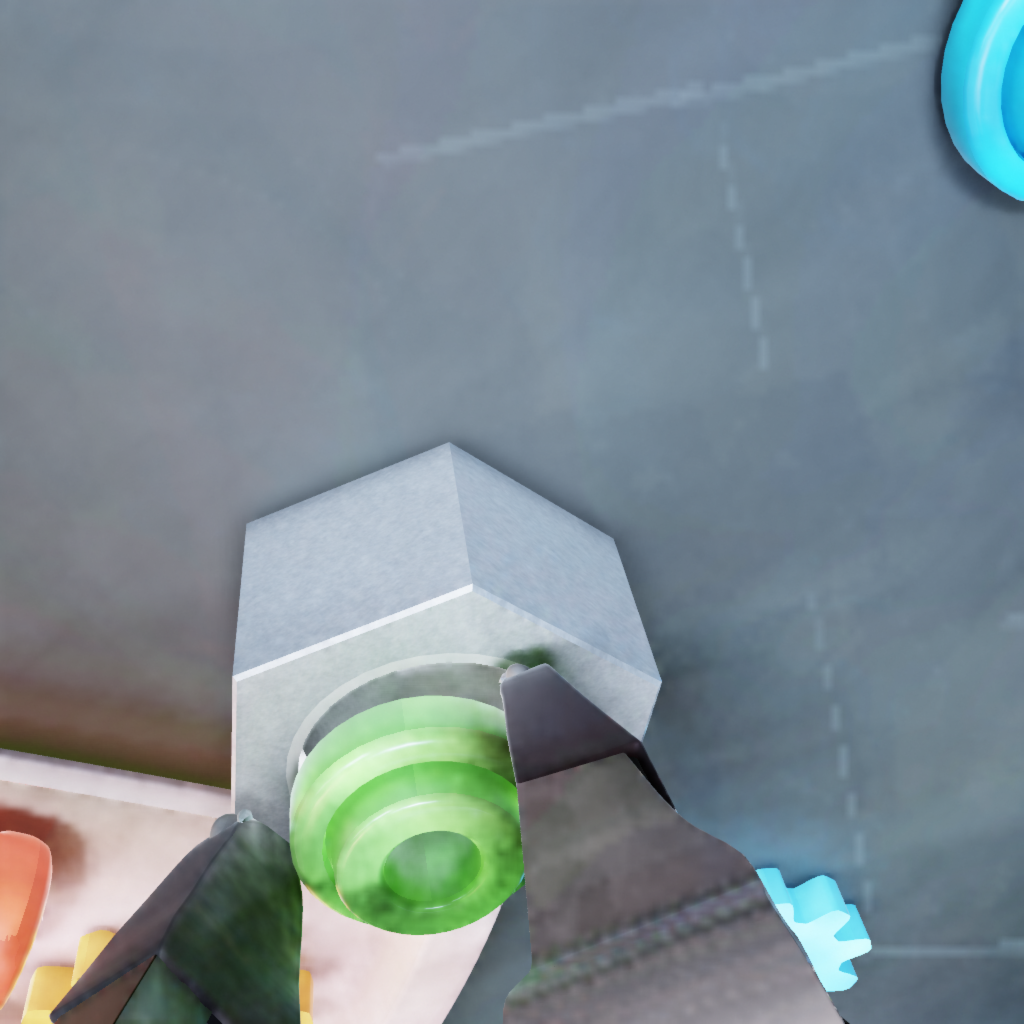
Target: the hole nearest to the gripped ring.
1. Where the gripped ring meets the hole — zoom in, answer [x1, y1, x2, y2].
[180, 484, 720, 1024]
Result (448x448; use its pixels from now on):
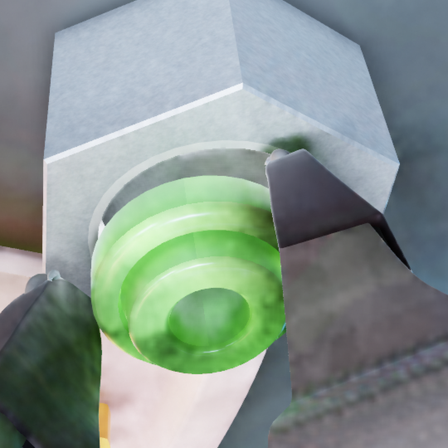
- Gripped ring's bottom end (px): [200, 257]
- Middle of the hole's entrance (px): [216, 234]
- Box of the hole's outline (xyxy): [97, 147, 334, 308]
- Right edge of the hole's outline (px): [335, 220]
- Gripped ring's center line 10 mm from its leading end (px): [207, 305]
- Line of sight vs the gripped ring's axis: 45 deg
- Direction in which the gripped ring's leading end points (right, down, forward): [-0.18, -0.50, 0.85]
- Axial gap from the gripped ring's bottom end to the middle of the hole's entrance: 4.3 mm
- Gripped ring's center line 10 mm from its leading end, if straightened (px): [205, 311]
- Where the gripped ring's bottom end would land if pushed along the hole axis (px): [198, 236]

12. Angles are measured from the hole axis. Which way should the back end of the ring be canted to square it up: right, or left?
It should be canted left.

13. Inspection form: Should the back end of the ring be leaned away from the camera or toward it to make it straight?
The back end should be leaned 6° away from the camera.
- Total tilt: 7 deg
